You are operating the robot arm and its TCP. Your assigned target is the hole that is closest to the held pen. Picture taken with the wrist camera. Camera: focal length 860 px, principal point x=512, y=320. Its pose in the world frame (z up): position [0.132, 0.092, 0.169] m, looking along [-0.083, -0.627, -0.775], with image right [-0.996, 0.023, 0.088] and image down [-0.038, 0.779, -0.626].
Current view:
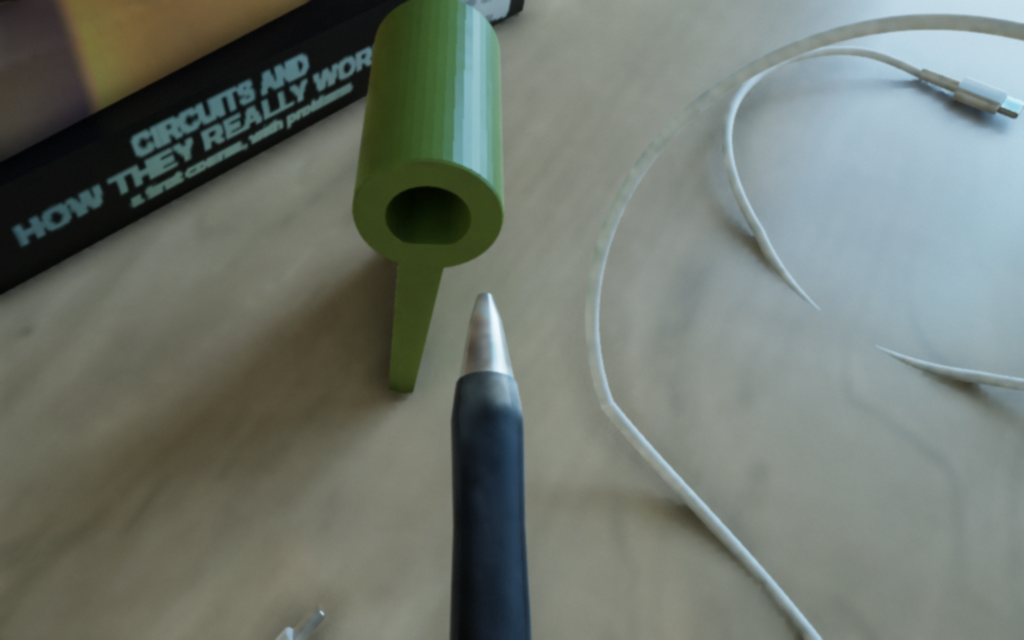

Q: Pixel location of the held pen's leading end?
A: x=485, y=297
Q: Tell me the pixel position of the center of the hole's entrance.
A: x=428, y=218
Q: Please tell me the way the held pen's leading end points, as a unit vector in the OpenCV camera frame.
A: [-0.01, -0.85, 0.53]
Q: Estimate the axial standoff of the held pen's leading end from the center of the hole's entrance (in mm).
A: 23.7 mm
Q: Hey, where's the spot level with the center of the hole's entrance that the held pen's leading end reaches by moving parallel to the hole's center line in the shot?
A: x=484, y=195
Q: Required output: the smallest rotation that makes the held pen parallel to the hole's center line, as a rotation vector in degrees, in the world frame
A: [7, 0, 0]
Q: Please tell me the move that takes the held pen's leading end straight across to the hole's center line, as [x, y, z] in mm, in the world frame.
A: [9.9, 0.0, -6.3]
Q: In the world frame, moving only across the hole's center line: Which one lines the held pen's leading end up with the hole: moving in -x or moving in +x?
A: +x
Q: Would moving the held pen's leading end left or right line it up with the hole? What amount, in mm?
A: left, 10.0 mm
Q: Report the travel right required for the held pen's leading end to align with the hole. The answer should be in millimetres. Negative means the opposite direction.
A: -10.0
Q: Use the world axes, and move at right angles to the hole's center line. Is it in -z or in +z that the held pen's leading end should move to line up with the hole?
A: -z
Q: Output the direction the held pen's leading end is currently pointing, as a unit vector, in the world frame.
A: [0.00, -0.99, 0.12]
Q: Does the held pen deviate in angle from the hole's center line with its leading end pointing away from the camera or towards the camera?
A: towards
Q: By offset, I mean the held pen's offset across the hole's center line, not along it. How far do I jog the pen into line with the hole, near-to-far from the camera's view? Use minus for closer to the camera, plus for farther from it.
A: +6.1 mm
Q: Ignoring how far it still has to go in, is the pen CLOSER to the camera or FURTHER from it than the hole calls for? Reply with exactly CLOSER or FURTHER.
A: CLOSER
